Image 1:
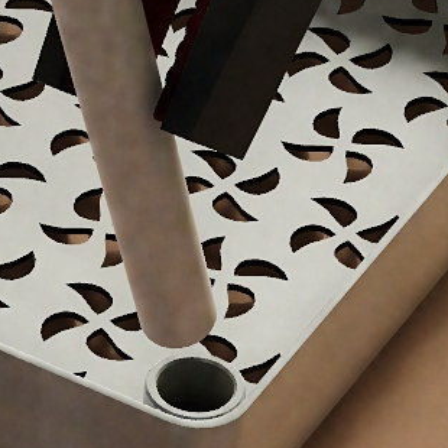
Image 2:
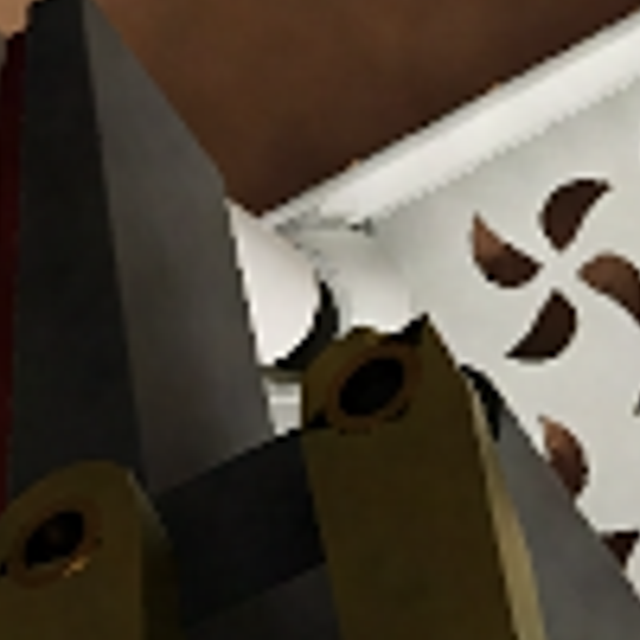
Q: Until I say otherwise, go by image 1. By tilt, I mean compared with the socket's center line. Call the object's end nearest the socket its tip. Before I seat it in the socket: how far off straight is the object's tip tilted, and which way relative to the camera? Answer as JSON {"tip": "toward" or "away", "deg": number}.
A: {"tip": "away", "deg": 18}
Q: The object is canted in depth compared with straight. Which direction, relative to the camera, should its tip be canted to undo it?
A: Toward the camera
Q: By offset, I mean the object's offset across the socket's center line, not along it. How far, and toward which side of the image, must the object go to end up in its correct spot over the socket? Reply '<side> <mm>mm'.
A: right 4mm
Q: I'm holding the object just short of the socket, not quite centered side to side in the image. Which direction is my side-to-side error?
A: Leftward.
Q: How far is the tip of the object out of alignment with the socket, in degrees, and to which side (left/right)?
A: 10 degrees, right
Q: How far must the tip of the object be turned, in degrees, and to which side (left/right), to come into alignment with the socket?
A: 10 degrees, left
